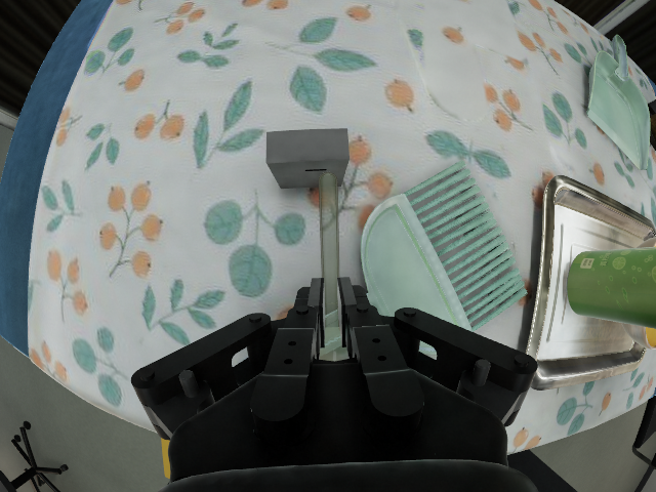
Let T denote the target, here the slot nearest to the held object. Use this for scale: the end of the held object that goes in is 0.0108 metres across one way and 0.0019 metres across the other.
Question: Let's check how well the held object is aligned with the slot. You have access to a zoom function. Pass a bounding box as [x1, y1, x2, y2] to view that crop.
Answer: [270, 150, 380, 260]
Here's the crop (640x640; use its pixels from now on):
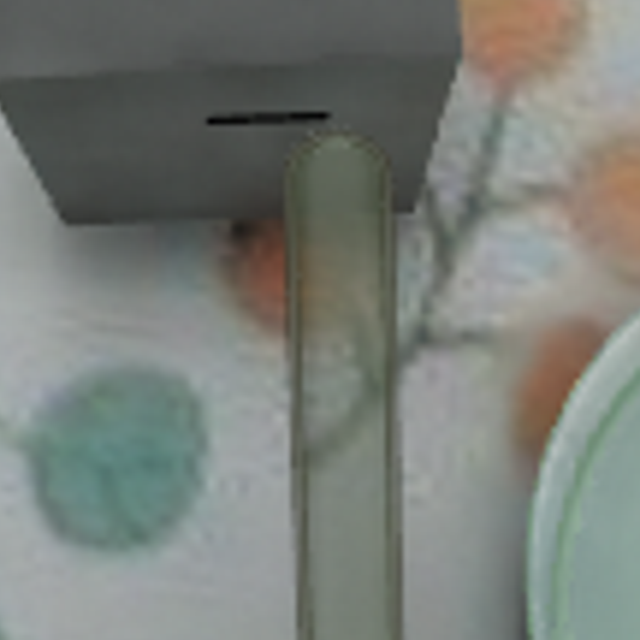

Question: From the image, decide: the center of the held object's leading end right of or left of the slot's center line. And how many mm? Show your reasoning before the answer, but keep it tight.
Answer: Leading end at [336, 130], slot at [267, 118]
Gap along the axis ≈ 0.0 mm
Pushed straight in, it lands at [336, 129]
Its miss has a component of 68.3 px right
Scale that way ≈ 10.46 px/mm
Offset = 68.3 / 10.46 = 6.5 mm
=> right, 6.5 mm

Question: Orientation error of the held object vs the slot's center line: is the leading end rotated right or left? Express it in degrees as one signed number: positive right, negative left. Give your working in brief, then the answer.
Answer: Leading end at [336, 130]
30 mm back along its center line: [345, 436]
If it were straight, that would be at [349, 435]
The difference has a component of 4.1 px left
At about 10.59 px/mm, that's 4.1 / 10.59 = 0.4 mm
Its back end leans asin(0.4 / 30) = 1° that way, so its leading end points right
=> 1

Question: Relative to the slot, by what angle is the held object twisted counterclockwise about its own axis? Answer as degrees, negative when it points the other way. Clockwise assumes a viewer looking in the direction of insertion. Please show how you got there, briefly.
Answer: Across its leading end, its midline runs from [296, 131] to [376, 129]
Matched to the slot, that would run from [296, 130] to [376, 129]
So it's rolled about 1° counterclockwise
=> 1

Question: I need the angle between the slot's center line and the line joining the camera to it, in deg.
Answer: 72°

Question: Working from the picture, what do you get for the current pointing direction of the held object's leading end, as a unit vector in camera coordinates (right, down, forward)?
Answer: [-0.03, -1.00, 0.02]
